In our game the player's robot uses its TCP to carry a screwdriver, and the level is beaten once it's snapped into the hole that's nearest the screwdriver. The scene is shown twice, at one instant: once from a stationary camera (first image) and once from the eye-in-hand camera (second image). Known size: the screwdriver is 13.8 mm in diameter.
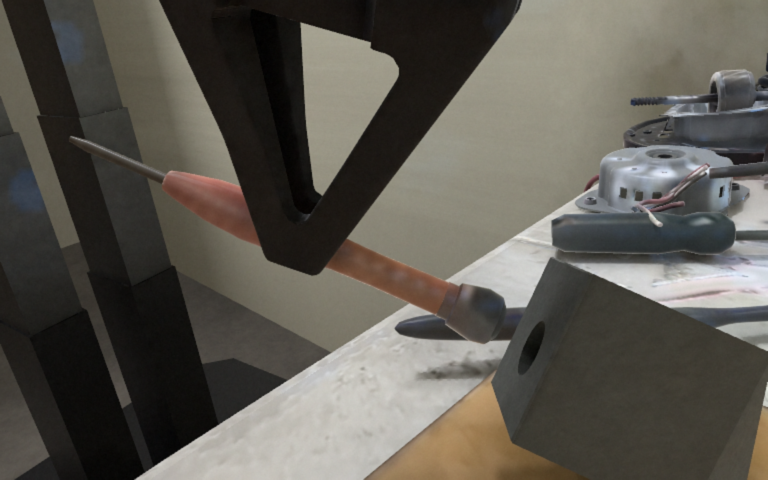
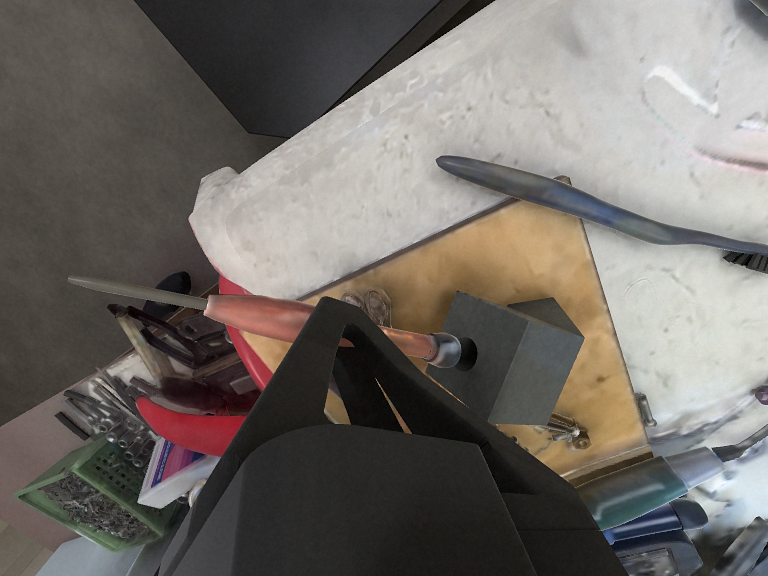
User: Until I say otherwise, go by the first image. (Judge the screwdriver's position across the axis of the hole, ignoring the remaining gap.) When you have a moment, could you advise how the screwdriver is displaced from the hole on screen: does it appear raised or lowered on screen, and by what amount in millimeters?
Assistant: Raised, 2.3 mm

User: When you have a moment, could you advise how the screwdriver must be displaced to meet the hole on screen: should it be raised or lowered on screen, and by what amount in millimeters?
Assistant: Lowered, 2.3 mm

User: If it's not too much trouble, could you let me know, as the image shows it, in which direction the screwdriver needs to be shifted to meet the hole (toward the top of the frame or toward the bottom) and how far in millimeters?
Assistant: Toward the bottom of the frame, 2.3 mm
